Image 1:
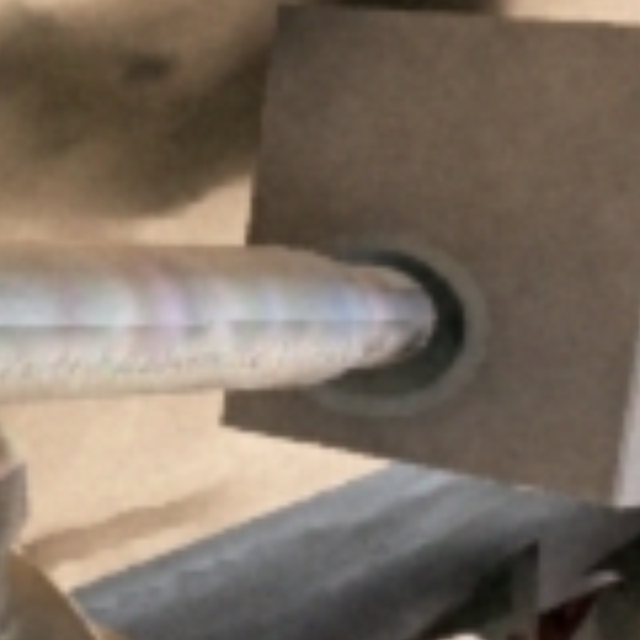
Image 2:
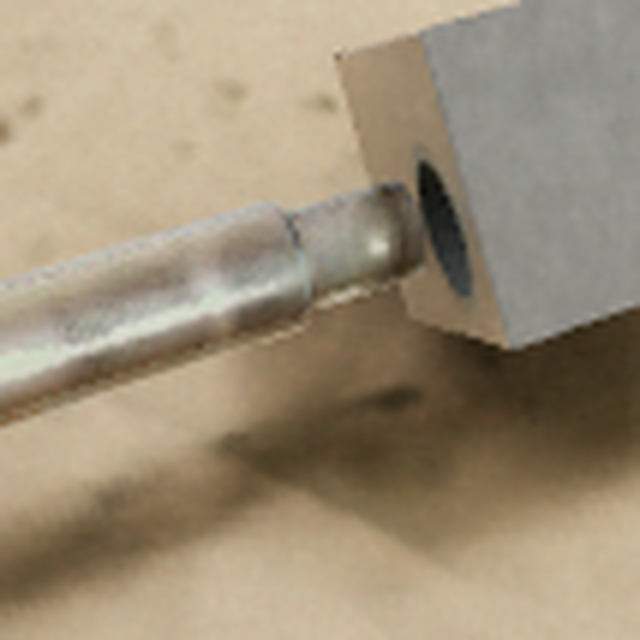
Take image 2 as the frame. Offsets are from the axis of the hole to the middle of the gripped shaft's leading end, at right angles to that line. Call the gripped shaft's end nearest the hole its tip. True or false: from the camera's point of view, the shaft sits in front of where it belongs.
False
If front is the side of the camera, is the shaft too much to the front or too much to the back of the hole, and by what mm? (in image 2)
Too much to the back, 0.8 mm.
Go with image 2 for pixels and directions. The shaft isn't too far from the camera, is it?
Yes, it is.
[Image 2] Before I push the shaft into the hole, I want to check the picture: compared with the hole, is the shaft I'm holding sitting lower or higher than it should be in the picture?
higher
